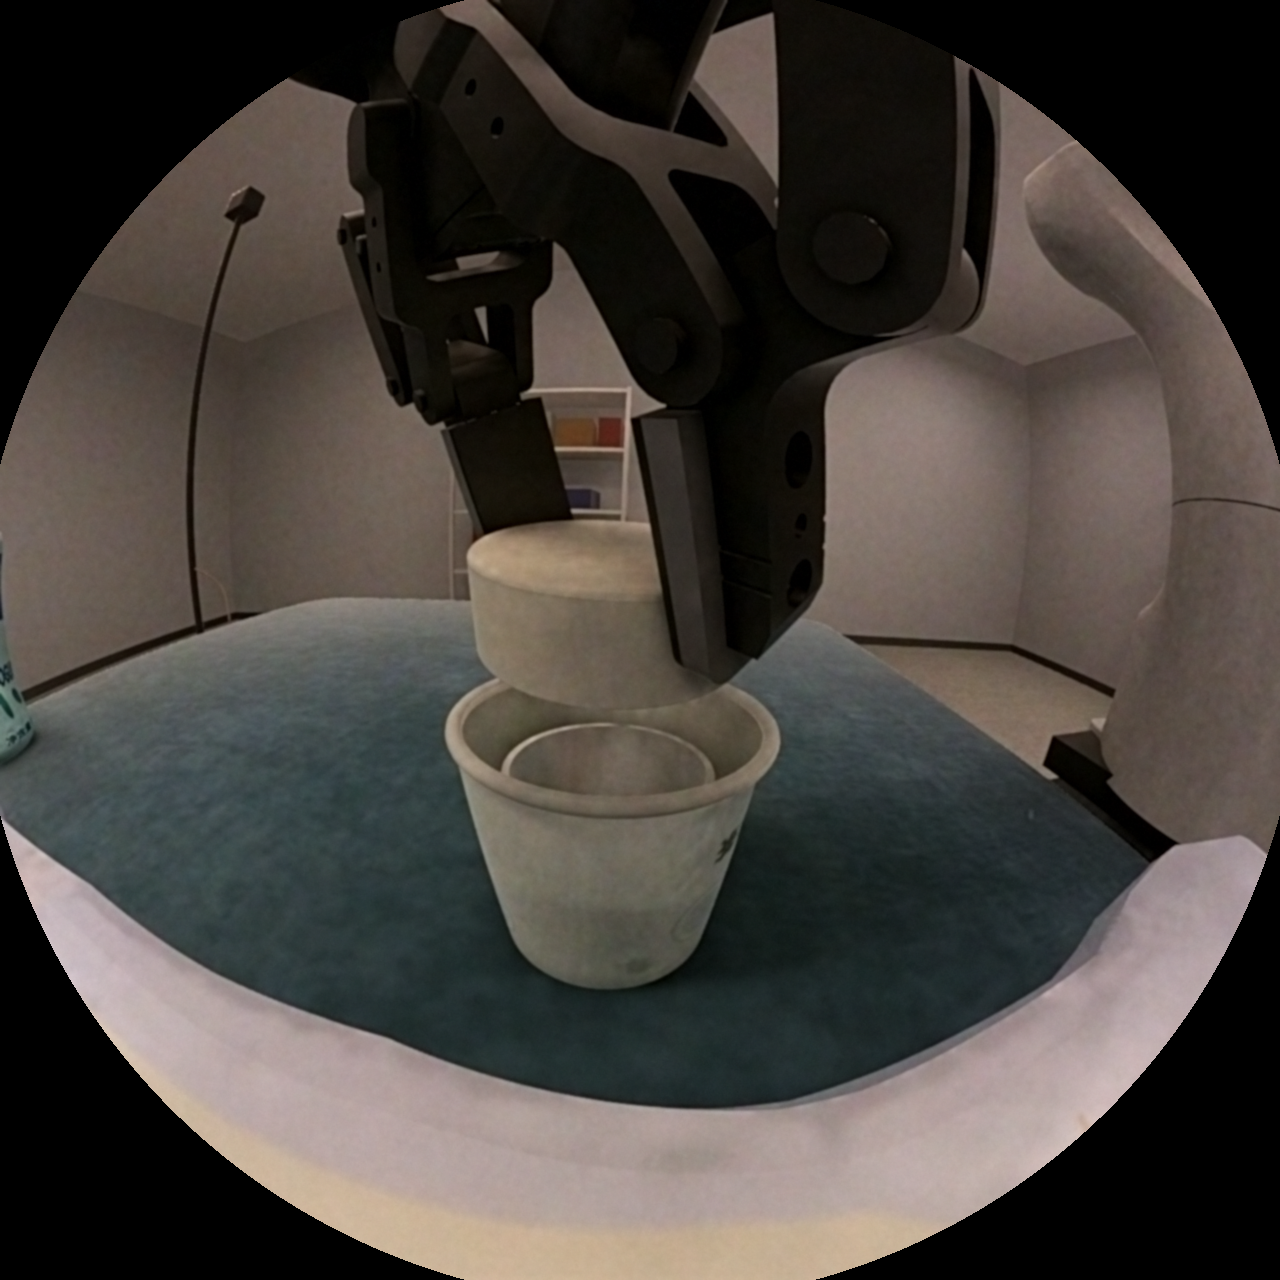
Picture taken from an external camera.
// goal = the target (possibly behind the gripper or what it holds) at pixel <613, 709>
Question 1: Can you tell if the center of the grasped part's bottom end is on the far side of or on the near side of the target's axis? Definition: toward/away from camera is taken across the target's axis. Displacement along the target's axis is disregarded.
near side
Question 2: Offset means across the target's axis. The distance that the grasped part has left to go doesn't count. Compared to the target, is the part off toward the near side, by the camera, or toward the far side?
Toward the near side, 4.5 mm.
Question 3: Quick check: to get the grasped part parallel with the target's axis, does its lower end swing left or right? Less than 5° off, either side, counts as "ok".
ok
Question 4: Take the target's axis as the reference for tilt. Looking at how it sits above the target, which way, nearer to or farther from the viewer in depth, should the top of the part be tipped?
Away from the viewer
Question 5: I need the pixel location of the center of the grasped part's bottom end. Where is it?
[610, 637]
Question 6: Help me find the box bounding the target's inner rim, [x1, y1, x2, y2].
[459, 664, 763, 795]
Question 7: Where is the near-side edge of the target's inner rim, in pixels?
[612, 795]
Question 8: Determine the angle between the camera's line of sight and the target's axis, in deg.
67
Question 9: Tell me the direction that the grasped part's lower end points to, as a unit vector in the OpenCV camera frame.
[-0.07, 0.91, 0.41]
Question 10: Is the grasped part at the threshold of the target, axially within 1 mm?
no
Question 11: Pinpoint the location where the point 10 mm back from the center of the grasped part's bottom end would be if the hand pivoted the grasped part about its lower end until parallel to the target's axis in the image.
[611, 588]
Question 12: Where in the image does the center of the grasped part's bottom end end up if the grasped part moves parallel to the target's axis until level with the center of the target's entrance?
[608, 718]
